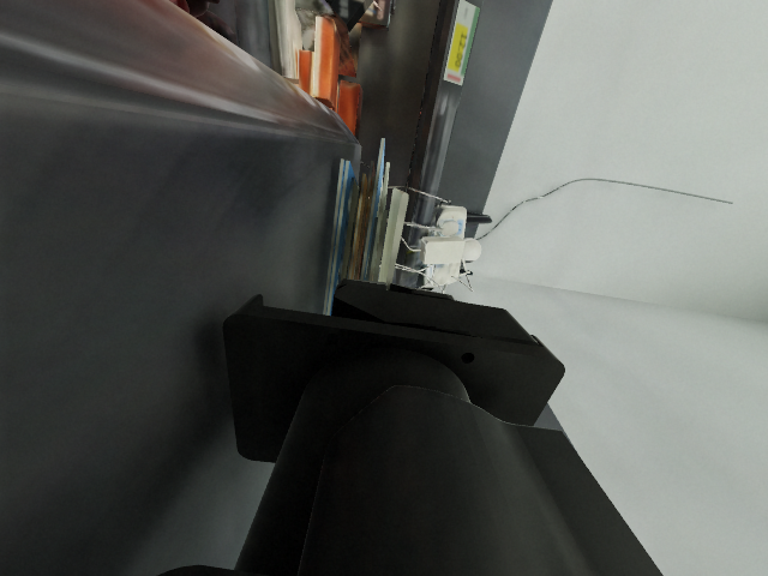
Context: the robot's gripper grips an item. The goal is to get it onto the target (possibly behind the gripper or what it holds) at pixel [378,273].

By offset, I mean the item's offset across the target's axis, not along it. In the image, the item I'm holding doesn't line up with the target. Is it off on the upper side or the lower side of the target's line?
upper
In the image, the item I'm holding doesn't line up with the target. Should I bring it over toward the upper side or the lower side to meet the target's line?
lower
